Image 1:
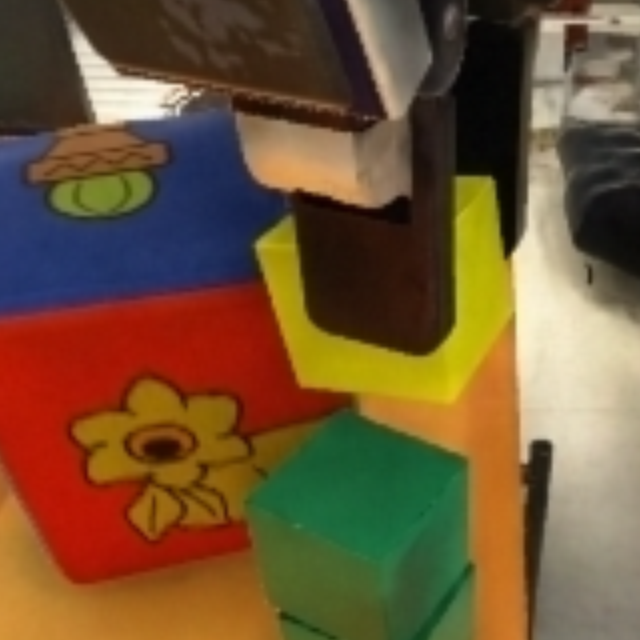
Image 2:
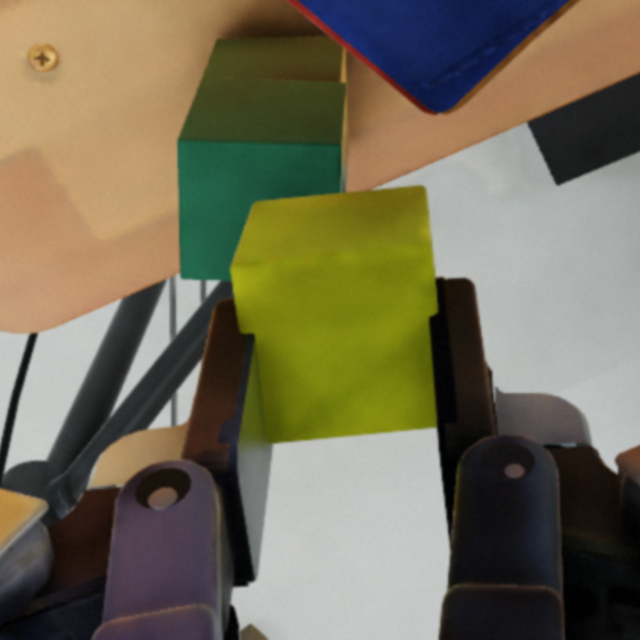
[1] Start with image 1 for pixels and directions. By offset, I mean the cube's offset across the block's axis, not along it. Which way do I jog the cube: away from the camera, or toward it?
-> toward
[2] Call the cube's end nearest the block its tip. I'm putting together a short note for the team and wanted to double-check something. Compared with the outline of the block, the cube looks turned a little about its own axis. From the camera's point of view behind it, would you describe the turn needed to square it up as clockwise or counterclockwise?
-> Clockwise
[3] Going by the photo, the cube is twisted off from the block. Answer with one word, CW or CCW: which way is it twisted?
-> CCW
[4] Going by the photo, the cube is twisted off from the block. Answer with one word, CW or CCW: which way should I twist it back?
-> CW
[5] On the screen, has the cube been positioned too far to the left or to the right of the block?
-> It has been positioned too far to the right.
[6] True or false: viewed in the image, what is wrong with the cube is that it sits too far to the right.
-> True
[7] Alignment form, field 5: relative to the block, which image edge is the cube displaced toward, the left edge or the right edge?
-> Right edge
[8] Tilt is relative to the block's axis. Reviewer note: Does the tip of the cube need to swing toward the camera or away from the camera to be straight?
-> The tip needs to swing 5° away from the camera.
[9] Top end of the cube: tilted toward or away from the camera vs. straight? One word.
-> away
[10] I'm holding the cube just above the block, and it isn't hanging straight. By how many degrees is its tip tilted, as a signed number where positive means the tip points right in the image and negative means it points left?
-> 7°
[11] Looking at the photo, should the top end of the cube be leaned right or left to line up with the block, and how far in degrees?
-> Right, 7°
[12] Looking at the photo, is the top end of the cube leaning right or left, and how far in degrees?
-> Left, 7°
